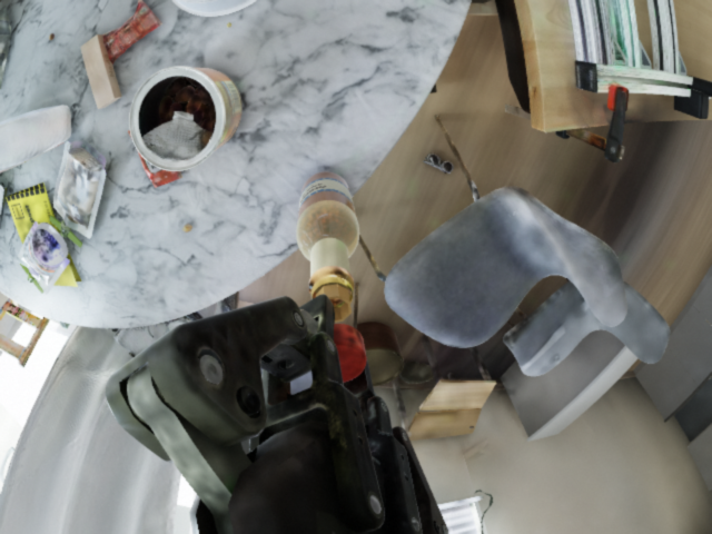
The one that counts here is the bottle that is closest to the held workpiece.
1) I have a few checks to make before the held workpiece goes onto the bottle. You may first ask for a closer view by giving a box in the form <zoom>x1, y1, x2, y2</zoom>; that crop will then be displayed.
<zoom>240, 270, 380, 410</zoom>
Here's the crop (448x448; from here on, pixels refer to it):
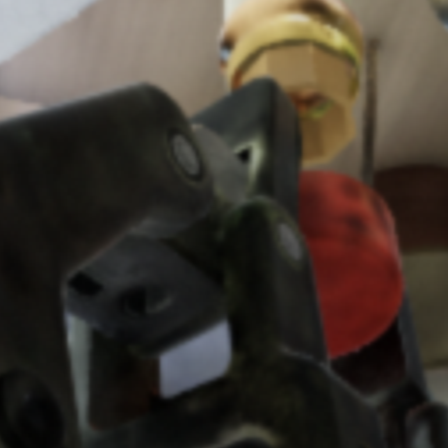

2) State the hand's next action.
Swing the held workpiece's tail end 9° farther from the camera, pivoting on its leading end. Move the held workpiece 2 mm farther from the camera. Then push it straight on.

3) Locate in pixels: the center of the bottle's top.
[299, 126]

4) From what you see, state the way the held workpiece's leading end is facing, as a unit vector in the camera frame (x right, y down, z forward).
[-0.11, -0.42, 0.90]

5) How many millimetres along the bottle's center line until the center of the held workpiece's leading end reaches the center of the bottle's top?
27 mm

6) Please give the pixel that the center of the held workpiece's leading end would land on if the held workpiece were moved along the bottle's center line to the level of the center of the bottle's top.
[297, 117]

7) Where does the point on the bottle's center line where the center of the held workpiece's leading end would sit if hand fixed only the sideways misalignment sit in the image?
[311, 247]
